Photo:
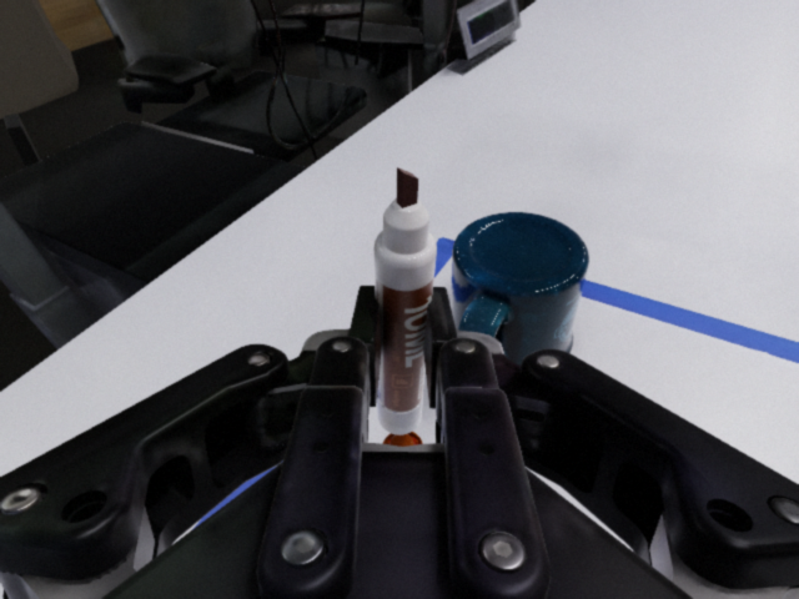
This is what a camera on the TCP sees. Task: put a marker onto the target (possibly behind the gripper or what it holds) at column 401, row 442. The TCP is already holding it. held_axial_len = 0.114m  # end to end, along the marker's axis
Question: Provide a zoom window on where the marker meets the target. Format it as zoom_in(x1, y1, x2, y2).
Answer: zoom_in(350, 350, 480, 480)
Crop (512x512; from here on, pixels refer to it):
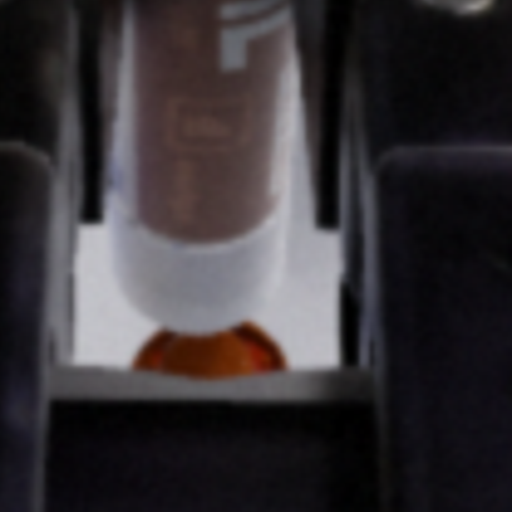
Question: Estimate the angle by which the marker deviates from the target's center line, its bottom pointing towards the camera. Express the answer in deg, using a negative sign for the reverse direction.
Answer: -3
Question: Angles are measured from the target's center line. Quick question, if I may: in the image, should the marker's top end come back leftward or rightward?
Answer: It should come back 5° leftward.
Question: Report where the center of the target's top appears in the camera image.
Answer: [204, 361]
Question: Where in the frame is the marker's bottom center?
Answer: [197, 257]
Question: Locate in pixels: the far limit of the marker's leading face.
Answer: [187, 184]
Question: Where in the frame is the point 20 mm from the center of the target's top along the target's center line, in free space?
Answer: [190, 263]
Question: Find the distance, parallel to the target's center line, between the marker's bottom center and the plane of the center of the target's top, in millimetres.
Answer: 18.5 mm
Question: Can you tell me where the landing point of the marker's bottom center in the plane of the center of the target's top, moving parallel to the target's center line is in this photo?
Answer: [209, 348]
